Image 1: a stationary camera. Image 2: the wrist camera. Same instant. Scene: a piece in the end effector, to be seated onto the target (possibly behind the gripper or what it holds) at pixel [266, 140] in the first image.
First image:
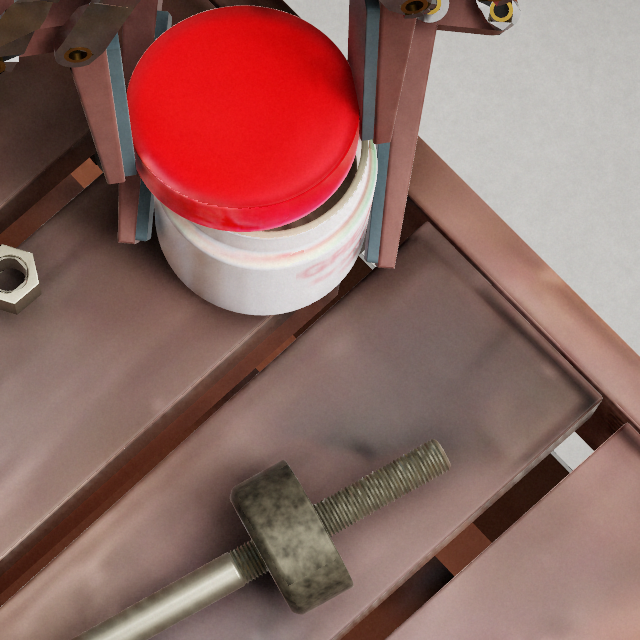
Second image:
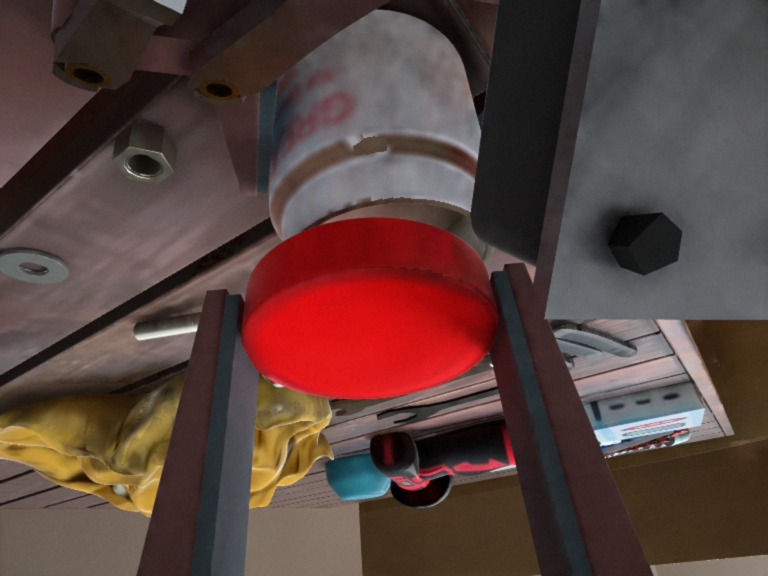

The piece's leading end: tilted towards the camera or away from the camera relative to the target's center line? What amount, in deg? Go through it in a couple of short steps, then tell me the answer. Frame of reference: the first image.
Leading end at (243, 130)
10 mm back along its center line: (242, 109)
If it were straight, that would be at (244, 115)
The difference has a component of 5.5 px away from the camera
At about 3.91 px/mm, that's 5.5 / 3.91 = 1.4 mm
Its rear end leans asin(1.4 / 10) = 8° that way, so its leading end points towards the camera
Answer: 8° towards

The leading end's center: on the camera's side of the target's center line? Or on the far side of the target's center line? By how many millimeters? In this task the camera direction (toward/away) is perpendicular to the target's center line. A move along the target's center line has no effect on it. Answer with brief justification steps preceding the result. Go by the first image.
The first image: leading end at (243, 130), target at (266, 140)
The second image: leading end at (369, 300), target at (389, 263)
Let g be the gap along the axis, d the offset away from the first image's camera, and s the offset to the right in the first image
s ≈ -5.7 mm
In the first image it looks 2.0 mm out along the axis: 0.36 g + 0.93 d + 0.01 s = 2.0
In the second image it looks 7.8 mm out along the axis: 0.87 g - 0.48 d + 0.13 s = 7.8
Solving: g = 9.1 mm, d = -1.3 mm
Answer: 1.3 mm to the camera's side

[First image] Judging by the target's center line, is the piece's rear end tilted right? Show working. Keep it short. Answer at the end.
Leading end at (243, 130)
10 mm back along its center line: (242, 109)
If it were straight, that would be at (244, 115)
The difference has a component of 2.4 px left
At about 4.19 px/mm, that's 2.4 / 4.19 = 0.6 mm
Its rear end leans asin(0.6 / 10) = 3° that way, so its leading end points right
Answer: no
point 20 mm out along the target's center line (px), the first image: (269, 110)
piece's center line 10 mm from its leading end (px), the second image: (371, 336)
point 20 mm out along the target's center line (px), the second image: (399, 340)
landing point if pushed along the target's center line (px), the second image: (365, 266)
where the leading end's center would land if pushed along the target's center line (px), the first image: (243, 143)
